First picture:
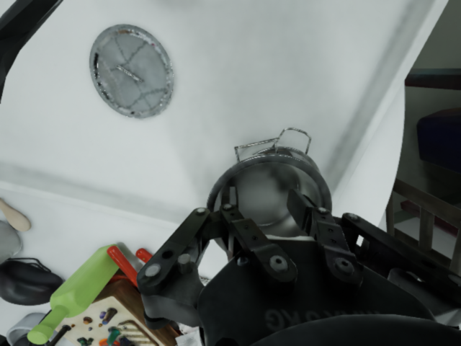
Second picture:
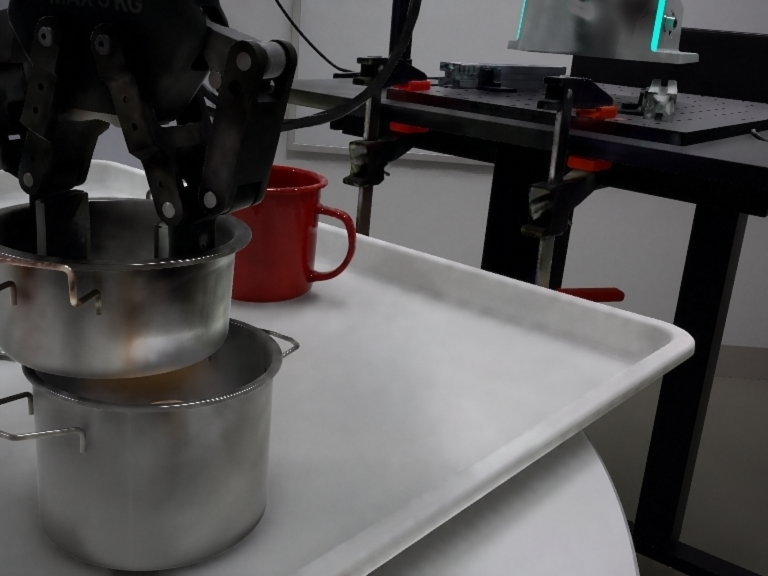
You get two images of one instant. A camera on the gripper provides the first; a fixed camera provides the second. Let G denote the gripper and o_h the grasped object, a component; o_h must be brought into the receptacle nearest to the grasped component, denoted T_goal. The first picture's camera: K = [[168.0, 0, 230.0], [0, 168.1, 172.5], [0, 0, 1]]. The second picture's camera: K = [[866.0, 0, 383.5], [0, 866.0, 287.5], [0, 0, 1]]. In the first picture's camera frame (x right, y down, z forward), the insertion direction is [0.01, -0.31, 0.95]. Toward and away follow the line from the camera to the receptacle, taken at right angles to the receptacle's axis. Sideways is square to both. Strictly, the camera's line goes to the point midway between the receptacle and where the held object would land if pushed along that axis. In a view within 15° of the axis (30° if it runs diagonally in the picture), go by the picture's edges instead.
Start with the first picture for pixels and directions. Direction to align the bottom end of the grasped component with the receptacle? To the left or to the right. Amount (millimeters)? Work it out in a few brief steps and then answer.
Leading end at (259, 192), receptacle at (276, 191)
Gap along the axis ≈ 1.6 mm
Pushed straight in, it lands at (259, 192)
Its miss has a component of 16.0 px to the left
Scale that way ≈ 0.95 px/mm
Offset = 16.0 / 0.95 = 16.8 mm
Answer: right, 16.8 mm
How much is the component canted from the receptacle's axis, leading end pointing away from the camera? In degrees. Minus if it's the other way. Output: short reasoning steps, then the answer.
If it were straight, the component would be seen about 26° from end-on
It's seen about 26° from end-on
Its rear end leans 26 - 26 = 0°
Answer: 0
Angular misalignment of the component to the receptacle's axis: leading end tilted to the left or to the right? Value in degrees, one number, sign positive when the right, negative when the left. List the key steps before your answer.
Leading end at (259, 192)
30 mm back along its center line: (264, 206)
If it were straight, that would be at (264, 207)
The difference has a component of 0.1 px to the right
At about 1.12 px/mm, that's 0.1 / 1.12 = 0.1 mm
Its rear end leans asin(0.1 / 30) = 0° that way
Answer: 0
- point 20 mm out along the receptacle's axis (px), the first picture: (282, 200)
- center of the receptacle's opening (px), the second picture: (156, 351)
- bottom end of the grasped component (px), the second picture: (116, 338)
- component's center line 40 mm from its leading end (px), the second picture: (115, 239)
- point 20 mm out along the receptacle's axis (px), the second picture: (156, 302)
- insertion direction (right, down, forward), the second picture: [-0.08, 0.95, 0.31]
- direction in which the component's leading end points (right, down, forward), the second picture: [-0.08, 0.95, 0.30]
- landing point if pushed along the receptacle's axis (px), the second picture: (116, 342)
